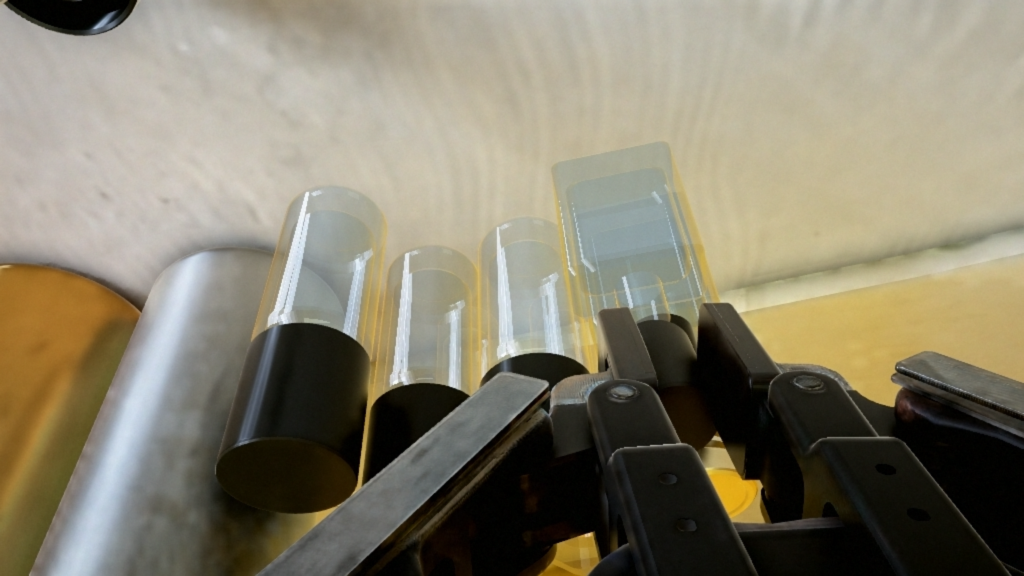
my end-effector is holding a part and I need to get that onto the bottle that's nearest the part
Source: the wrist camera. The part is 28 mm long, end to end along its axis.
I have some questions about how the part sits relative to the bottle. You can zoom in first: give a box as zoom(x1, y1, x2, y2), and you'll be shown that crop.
zoom(530, 270, 800, 540)
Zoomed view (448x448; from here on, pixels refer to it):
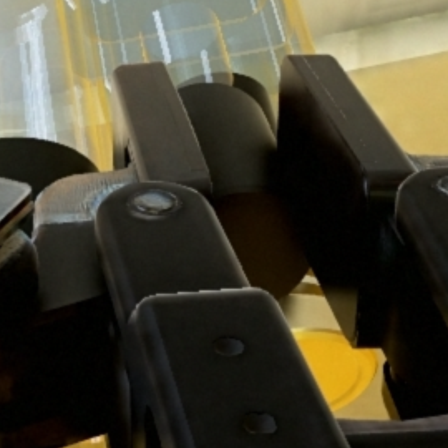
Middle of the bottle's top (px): (191, 84)
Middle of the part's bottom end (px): (202, 139)
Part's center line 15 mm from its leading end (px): (222, 198)
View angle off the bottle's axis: 48°
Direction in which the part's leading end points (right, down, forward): [-0.02, -0.45, 0.89]
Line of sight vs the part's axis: 34°
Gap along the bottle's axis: 9 mm
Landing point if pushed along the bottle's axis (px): (192, 95)
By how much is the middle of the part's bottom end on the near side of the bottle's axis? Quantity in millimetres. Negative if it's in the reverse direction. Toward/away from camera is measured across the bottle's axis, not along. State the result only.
-2
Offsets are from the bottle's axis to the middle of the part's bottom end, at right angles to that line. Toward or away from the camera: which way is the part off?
Away from the camera
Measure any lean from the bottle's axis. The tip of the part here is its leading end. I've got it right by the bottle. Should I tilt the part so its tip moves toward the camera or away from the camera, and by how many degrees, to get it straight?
Tip toward the camera, 17°
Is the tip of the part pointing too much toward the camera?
No
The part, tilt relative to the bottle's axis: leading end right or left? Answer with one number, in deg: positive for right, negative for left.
-4
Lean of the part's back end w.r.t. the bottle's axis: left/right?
Right
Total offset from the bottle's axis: 2 mm
